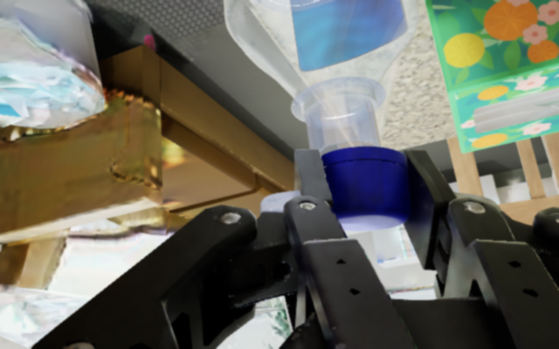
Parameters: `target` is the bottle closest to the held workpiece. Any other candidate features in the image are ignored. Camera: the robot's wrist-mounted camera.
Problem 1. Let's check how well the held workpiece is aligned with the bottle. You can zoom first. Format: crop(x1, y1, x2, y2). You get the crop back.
crop(300, 90, 450, 240)
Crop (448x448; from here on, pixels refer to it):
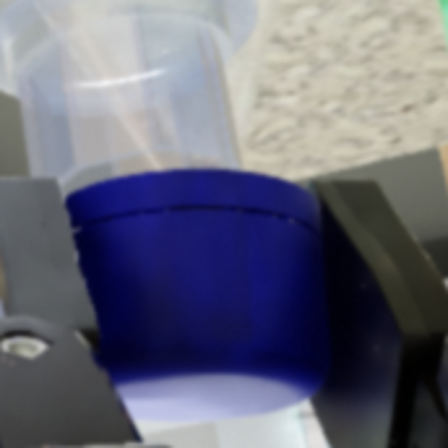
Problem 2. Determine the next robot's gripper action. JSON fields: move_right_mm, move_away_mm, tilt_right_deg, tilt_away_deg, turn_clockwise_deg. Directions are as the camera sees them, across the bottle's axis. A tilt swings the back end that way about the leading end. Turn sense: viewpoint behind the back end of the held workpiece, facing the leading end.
{"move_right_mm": -4.0, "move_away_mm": 2.2, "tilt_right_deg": 7, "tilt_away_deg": -1, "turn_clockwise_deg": 0}
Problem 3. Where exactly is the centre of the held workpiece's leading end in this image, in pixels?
(181, 214)
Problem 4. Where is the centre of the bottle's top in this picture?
(140, 189)
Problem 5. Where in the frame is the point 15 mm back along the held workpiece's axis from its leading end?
(187, 349)
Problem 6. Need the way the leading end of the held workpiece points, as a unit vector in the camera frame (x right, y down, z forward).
[0.01, -0.95, 0.30]
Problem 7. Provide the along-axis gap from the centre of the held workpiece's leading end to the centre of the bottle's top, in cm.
0.5 cm
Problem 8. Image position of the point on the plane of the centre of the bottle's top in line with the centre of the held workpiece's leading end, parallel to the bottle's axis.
(175, 176)
